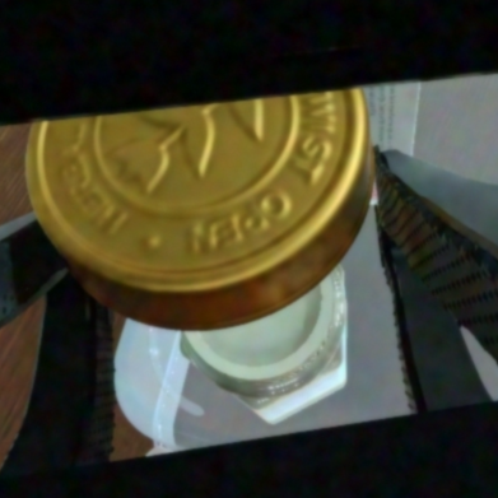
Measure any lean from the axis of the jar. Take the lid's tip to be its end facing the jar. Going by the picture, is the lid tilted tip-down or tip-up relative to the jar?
tip-down

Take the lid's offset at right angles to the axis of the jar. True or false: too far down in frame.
True

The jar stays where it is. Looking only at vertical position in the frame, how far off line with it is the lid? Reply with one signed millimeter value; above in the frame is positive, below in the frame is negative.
-5.9 mm

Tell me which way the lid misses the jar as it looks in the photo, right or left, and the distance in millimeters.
Right, 5.7 millimeters

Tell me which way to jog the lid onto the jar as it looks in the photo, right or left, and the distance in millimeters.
Left, 5.7 millimeters
